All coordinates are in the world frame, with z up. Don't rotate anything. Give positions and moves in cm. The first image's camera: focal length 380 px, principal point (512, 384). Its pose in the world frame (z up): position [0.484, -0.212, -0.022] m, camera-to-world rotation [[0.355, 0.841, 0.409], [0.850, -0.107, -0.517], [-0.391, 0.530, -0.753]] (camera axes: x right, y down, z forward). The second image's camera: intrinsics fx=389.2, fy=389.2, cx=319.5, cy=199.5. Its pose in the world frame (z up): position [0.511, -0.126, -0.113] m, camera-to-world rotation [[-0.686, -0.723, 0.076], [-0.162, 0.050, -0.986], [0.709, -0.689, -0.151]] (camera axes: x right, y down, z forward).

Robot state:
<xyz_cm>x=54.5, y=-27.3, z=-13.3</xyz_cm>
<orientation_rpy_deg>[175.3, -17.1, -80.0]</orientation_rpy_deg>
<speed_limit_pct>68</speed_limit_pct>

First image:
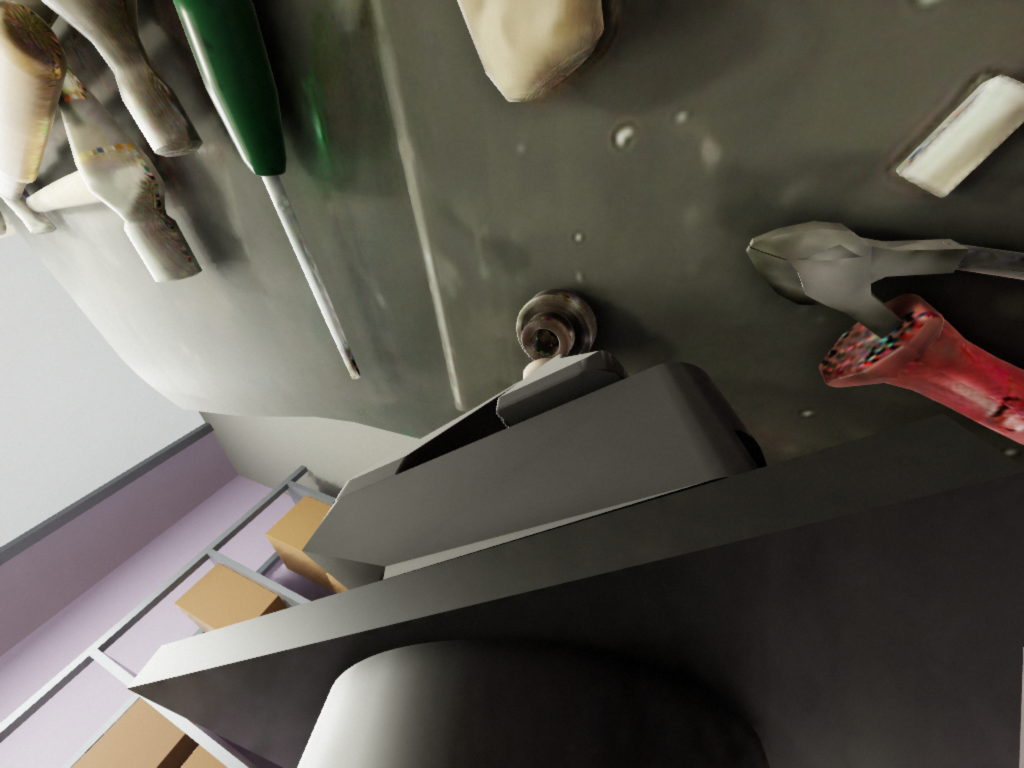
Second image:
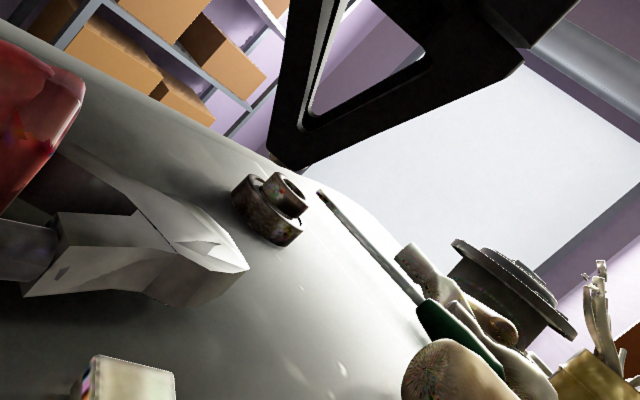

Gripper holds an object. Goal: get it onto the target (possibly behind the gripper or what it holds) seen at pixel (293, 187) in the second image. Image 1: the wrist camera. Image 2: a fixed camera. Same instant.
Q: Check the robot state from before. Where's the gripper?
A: x=54.5, y=-27.3, z=-13.3
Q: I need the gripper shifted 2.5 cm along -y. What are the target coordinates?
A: x=54.5, y=-29.8, z=-13.3
